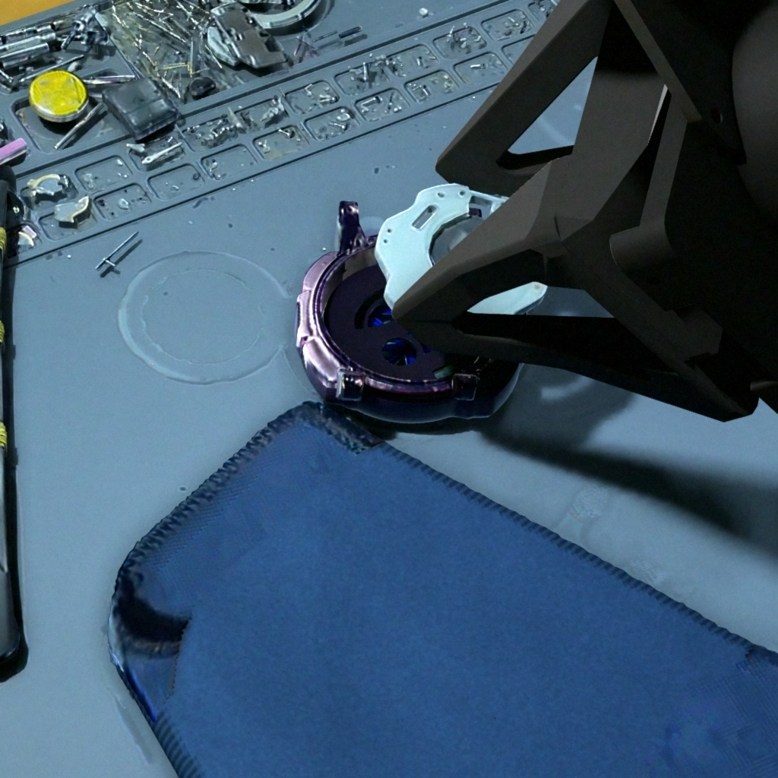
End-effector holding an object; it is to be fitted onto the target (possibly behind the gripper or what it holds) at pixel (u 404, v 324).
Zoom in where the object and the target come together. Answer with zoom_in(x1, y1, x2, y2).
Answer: zoom_in(270, 140, 690, 560)
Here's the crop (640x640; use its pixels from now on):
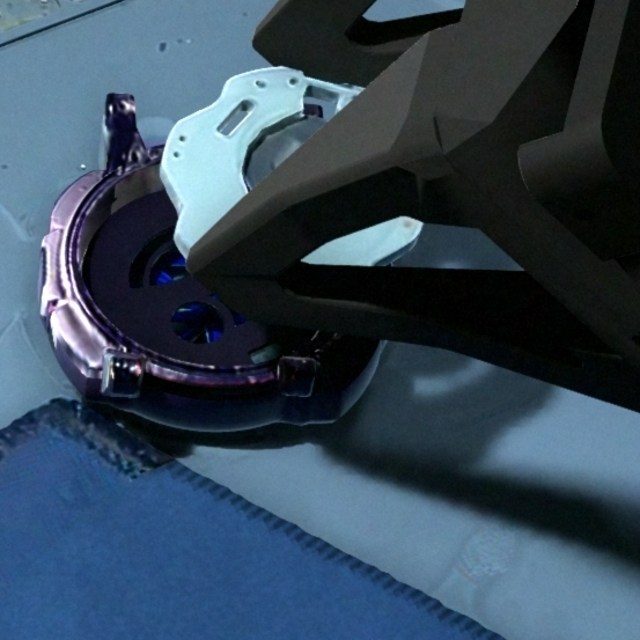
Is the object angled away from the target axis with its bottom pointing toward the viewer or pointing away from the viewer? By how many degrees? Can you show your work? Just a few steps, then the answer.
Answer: Bottom at x=292, y=193
10 mm back along its center line: x=300, y=156
If it were straight, that would be at x=300, y=148
The difference has a component of 8.1 px toward the viewer
At about 5.24 px/mm, that's 8.1 / 5.24 = 1.5 mm
Its upper end leans asin(1.5 / 10) = 9° that way, so its bottom points away from the viewer
Answer: 9° away
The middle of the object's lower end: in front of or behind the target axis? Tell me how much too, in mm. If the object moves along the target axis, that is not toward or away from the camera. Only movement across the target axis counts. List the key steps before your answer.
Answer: Bottom at x=292, y=193, target at x=205, y=281
Gap along the axis ≈ 33.2 mm
Pushed straight on, it lands at x=268, y=334
Its miss has a component of 42.8 px toward the viewer
Scale that way ≈ 5.09 px/mm
Offset = 42.8 / 5.09 = 8.4 mm
Answer: 8.4 mm in front
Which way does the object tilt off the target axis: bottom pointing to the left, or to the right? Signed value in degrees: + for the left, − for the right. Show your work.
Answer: Bottom at x=292, y=193
10 mm back along its center line: x=300, y=156
If it were straight, that would be at x=300, y=148
The difference has a component of 1.7 px to the right
At about 6.97 px/mm, that's 1.7 / 6.97 = 0.2 mm
Its upper end leans asin(0.2 / 10) = 1° that way, so its bottom points to the left
Answer: +1
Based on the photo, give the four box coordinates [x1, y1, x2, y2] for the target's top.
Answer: [81, 186, 329, 379]
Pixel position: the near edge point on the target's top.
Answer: x=189, y=378
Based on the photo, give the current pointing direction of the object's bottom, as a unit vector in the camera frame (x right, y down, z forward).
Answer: [-0.09, 0.48, 0.87]
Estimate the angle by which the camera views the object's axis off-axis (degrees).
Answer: 32
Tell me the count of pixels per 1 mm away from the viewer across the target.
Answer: 5.1
